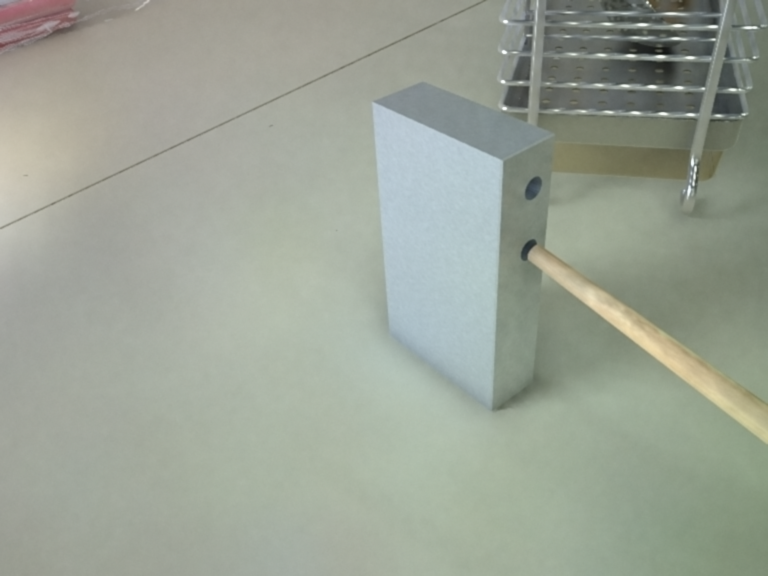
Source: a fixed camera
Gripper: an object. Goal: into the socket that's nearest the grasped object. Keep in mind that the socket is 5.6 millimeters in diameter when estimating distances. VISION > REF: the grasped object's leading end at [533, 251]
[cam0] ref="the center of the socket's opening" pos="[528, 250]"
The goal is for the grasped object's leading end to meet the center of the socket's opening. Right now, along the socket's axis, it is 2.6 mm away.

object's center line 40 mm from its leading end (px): [682, 361]
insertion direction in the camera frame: [-0.64, -0.45, 0.63]
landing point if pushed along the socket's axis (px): [524, 247]
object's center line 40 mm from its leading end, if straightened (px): [691, 337]

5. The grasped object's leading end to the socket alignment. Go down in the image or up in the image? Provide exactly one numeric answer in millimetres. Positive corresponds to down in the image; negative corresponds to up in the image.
0.2

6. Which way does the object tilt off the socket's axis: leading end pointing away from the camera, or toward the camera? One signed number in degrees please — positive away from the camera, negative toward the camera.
-8

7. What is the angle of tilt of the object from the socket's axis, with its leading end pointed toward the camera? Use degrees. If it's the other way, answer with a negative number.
8

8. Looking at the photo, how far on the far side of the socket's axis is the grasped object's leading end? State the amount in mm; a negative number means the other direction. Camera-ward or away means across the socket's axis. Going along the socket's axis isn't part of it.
-2.2

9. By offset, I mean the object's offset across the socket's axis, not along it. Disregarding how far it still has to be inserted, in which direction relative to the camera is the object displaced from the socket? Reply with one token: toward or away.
toward

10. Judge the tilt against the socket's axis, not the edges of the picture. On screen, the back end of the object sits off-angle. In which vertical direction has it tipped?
Down

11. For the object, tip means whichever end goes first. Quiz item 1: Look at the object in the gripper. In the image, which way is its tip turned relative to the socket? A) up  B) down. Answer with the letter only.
A
